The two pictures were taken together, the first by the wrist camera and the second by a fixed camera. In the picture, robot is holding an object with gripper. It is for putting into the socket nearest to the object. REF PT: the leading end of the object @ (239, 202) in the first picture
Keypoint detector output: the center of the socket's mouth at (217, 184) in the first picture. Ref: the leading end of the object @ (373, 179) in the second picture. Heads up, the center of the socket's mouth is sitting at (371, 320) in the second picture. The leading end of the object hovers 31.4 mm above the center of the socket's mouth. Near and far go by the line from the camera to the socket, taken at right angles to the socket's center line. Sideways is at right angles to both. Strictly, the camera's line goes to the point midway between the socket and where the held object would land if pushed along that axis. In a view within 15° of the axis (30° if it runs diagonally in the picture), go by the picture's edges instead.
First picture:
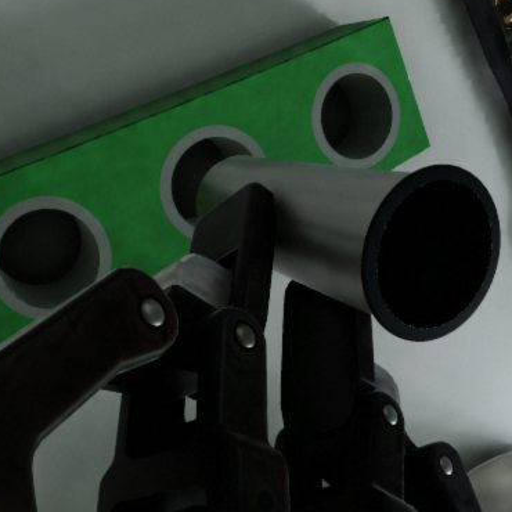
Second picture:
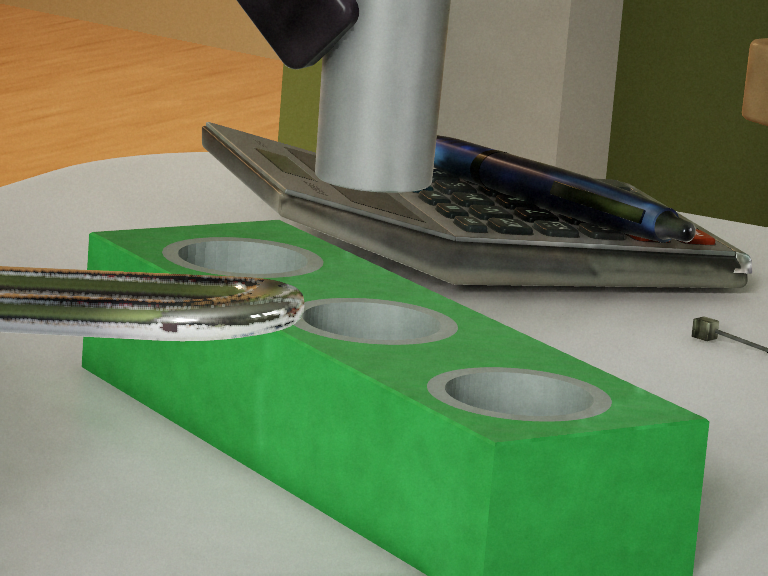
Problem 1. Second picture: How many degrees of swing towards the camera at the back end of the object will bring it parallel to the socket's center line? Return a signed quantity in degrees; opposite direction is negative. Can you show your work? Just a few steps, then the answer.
Leading end at (373, 179)
30 mm back along its center line: (384, 49)
If it were straight, that would be at (383, 49)
The difference has a component of 0.1 px closer to the camera
At about 0.78 px/mm, that's 0.1 / 0.78 = 0.1 mm
Its back end leans asin(0.1 / 30) = 0° that way
So: 0

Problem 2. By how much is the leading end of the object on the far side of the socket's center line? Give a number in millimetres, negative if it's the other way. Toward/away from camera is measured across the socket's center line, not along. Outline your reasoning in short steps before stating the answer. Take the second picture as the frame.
The second picture: leading end at (373, 179), socket at (371, 320)
The first picture: leading end at (239, 202), socket at (217, 184)
Let g be the gap along the axis, d the offset away from the second picture's camera, and s the offset to the right in the second picture
s ≈ -2.2 mm
In the second picture it looks 32.0 mm out along the axis: 0.97 g + 0.26 d = 32.0
In the first picture it looks 7.2 mm out along the axis: 0.41 g - 0.91 d - 0.1 s = 7.2
Solving: g = 31.3 mm, d = 6.4 mm
So: 6.4

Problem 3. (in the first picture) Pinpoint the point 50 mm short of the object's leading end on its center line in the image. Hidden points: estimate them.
(339, 230)

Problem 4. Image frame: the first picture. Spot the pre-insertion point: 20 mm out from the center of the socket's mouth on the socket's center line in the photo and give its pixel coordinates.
(243, 192)

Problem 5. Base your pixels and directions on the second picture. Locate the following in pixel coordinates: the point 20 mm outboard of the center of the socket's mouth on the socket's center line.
(378, 235)

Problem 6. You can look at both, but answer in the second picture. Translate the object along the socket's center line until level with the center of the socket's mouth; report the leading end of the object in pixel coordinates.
(362, 312)

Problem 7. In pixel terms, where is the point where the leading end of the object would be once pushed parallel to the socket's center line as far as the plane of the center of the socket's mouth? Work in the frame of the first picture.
(198, 188)
